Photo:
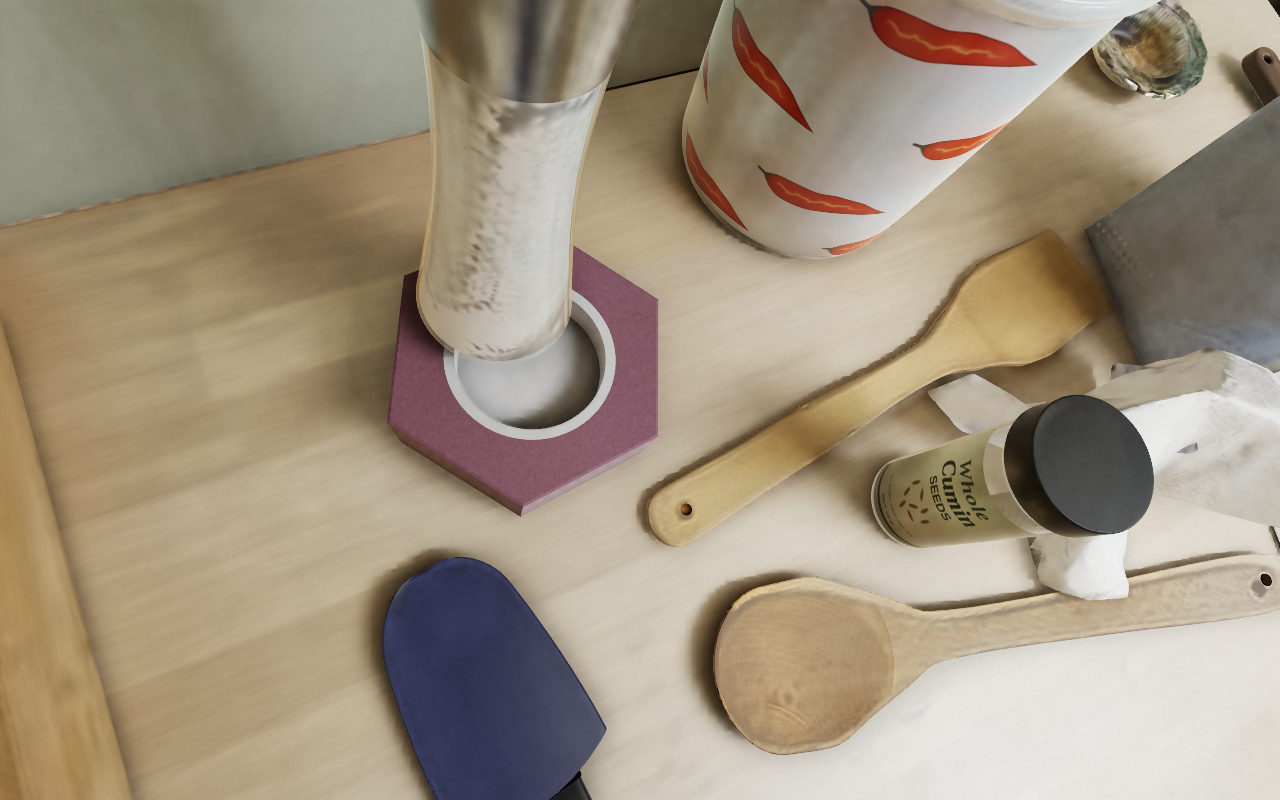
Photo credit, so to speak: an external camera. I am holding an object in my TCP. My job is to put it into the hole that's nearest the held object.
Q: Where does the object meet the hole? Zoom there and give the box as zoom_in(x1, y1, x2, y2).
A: zoom_in(260, 0, 840, 580)
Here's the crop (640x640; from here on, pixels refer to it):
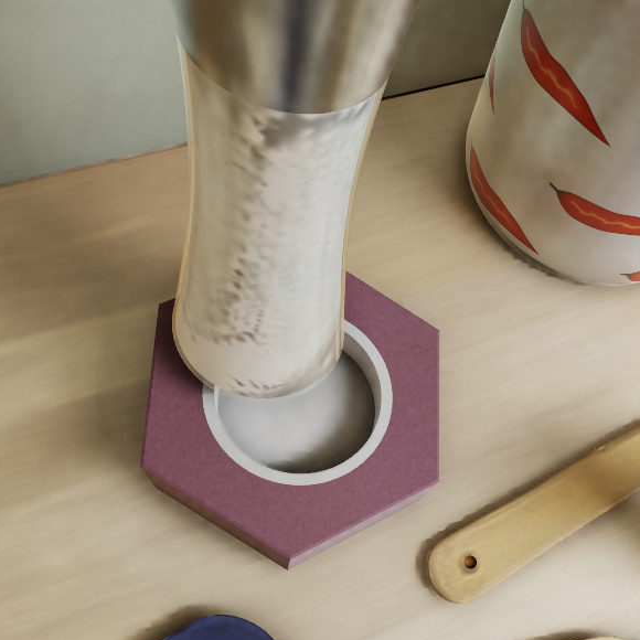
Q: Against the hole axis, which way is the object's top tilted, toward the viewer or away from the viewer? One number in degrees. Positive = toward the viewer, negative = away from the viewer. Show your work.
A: Leading end at [260, 327]
50 mm back along its center line: [267, 246]
If it were straight, that would be at [258, 259]
The difference has a component of 14.8 px away from the viewer
At about 2.93 px/mm, that's 14.8 / 2.93 = 5.1 mm
Its top leans asin(5.1 / 50) = 6° that way, so its leading end points toward the viewer
Answer: -6
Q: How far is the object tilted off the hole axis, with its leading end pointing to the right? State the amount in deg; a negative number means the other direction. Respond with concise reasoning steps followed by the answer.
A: Leading end at [260, 327]
50 mm back along its center line: [267, 246]
If it were straight, that would be at [258, 259]
The difference has a component of 8.3 px to the right
At about 3.35 px/mm, that's 8.3 / 3.35 = 2.5 mm
Its top leans asin(2.5 / 50) = 3° that way, so its leading end points to the left
Answer: -3
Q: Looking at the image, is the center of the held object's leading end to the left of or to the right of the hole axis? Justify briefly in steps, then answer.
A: Leading end at [260, 327], hole at [299, 392]
Gap along the axis ≈ 10.3 mm
Pushed straight in, it lands at [260, 338]
Its miss has a component of 41.7 px to the left
Scale that way ≈ 2.68 px/mm
Offset = 41.7 / 2.68 = 15.6 mm
Answer: Left
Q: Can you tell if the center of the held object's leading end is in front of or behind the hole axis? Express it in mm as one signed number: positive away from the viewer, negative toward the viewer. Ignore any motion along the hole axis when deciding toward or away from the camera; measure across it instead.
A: +21.1
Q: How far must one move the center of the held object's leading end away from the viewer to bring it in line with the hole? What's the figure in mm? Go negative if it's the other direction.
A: -21.1
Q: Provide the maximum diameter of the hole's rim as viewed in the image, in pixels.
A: 167 px
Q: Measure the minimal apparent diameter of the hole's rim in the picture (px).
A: 156 px
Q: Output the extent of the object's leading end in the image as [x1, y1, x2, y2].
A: [172, 256, 343, 404]
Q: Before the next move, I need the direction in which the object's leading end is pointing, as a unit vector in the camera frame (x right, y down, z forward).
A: [-0.24, 0.36, 0.90]
